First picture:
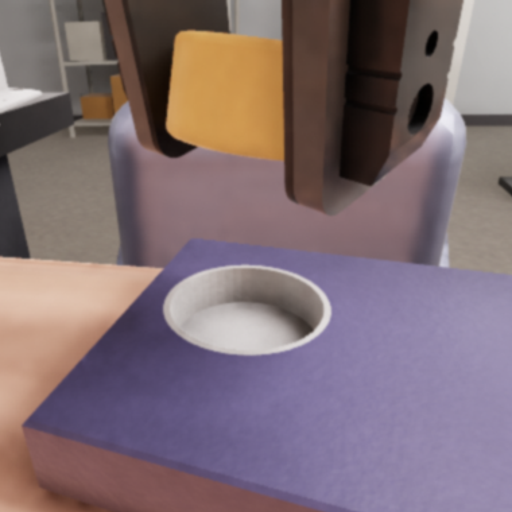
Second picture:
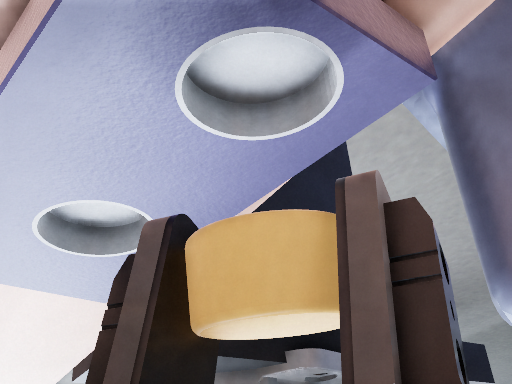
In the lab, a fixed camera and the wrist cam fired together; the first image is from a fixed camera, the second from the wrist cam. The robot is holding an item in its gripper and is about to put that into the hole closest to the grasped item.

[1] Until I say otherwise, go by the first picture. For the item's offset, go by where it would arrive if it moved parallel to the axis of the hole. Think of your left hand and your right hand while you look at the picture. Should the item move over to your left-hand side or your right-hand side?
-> It should move over to the left-hand side.
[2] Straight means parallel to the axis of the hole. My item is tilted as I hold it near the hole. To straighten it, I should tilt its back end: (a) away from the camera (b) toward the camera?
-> b
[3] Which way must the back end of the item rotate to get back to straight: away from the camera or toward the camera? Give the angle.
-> Toward the camera, 5°
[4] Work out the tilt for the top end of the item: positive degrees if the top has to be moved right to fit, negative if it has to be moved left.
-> -9°
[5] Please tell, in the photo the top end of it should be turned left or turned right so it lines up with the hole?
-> left
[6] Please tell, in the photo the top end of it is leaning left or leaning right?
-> right
